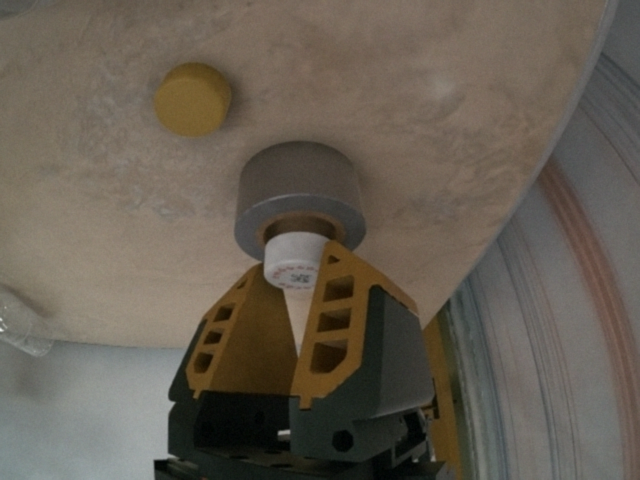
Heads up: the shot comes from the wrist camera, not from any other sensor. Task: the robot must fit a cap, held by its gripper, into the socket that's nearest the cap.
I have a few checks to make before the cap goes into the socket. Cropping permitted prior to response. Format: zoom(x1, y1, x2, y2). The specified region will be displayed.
zoom(220, 140, 380, 300)
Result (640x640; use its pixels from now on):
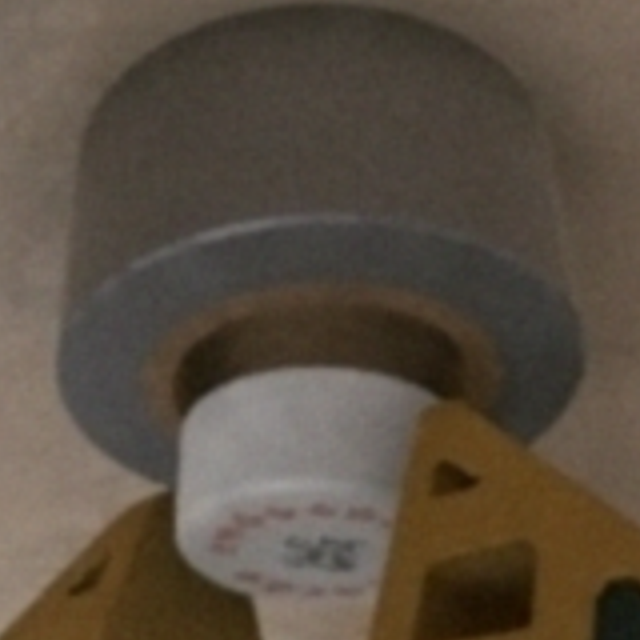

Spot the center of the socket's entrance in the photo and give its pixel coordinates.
(322,391)

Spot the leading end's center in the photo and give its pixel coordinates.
(324,443)

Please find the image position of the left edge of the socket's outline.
(172,398)

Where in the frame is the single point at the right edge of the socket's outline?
(473,384)

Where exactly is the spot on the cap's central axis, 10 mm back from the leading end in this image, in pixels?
(321,528)

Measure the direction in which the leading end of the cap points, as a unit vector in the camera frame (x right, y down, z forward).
[0.00, -0.85, 0.52]

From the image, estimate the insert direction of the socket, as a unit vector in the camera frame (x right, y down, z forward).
[-0.07, -0.85, 0.52]

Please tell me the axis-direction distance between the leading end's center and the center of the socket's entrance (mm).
8.9 mm

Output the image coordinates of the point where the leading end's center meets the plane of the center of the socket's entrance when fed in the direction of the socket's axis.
(321,374)

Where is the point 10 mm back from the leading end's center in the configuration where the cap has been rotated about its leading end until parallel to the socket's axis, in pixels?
(329,528)

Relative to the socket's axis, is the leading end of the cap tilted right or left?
right

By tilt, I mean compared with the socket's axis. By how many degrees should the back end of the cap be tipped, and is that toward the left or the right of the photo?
4°, toward the right.

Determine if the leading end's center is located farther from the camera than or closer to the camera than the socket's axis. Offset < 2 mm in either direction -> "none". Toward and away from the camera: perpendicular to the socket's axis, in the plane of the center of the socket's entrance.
closer

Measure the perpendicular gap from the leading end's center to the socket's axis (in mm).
3.6 mm
